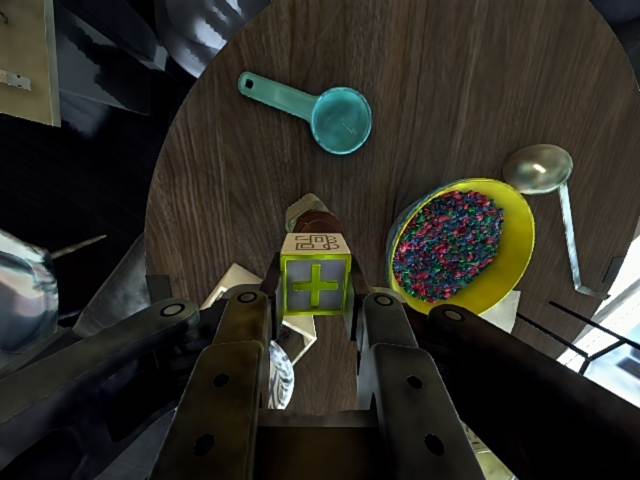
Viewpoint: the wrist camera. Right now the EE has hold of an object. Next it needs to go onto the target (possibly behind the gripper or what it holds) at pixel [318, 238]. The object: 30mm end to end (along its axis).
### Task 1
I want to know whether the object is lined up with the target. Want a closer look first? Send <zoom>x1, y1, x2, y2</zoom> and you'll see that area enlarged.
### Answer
<zoom>200, 180, 360, 340</zoom>
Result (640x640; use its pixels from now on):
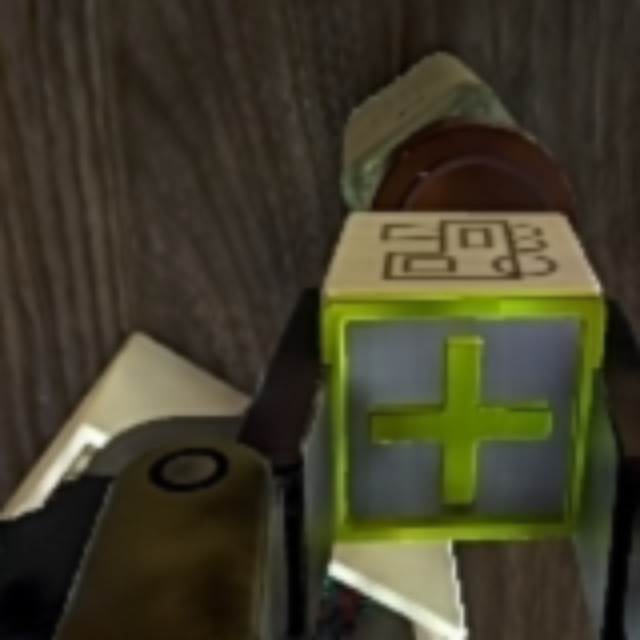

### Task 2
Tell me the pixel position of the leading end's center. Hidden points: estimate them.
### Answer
[455, 314]

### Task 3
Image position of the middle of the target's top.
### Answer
[474, 233]

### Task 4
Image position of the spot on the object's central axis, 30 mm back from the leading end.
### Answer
[459, 427]

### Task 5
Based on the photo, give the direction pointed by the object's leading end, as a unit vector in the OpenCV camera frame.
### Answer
[-0.04, -0.31, 0.95]

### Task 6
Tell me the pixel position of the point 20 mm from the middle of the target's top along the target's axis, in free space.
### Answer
[488, 265]

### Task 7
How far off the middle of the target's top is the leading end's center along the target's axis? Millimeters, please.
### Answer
Hard to tell from this far: about 58 to 77 mm. A closer look would help.

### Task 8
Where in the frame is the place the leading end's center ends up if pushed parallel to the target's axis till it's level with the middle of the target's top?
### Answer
[422, 199]

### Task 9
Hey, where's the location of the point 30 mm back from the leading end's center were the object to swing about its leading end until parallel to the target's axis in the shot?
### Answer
[487, 424]

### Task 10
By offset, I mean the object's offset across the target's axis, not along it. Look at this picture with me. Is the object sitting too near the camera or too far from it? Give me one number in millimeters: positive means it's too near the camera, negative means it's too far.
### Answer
+10.8 mm

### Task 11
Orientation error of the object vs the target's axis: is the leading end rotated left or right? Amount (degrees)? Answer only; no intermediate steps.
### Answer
right, 5°

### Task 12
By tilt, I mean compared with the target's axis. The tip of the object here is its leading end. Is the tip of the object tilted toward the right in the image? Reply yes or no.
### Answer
yes
